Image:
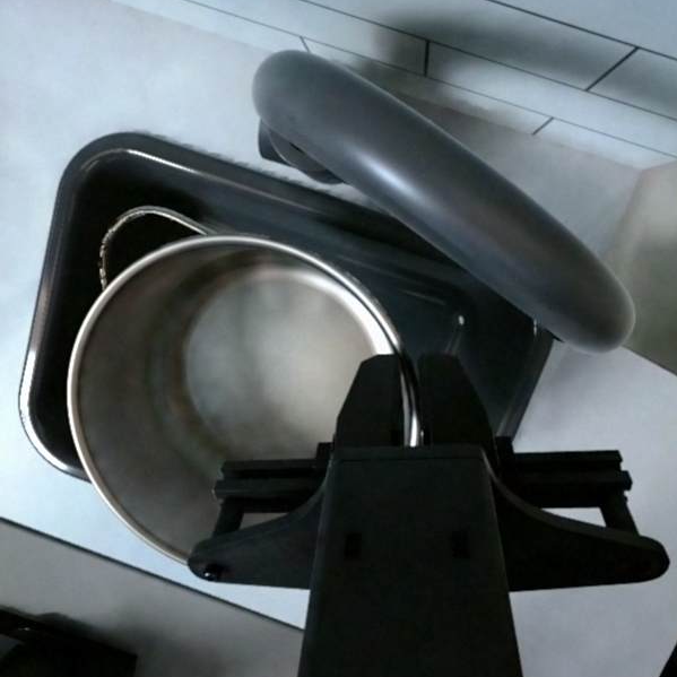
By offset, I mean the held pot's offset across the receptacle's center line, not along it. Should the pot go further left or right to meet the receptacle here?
left

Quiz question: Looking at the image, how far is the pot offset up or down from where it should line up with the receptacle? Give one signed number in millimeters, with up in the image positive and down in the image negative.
+8.3 mm
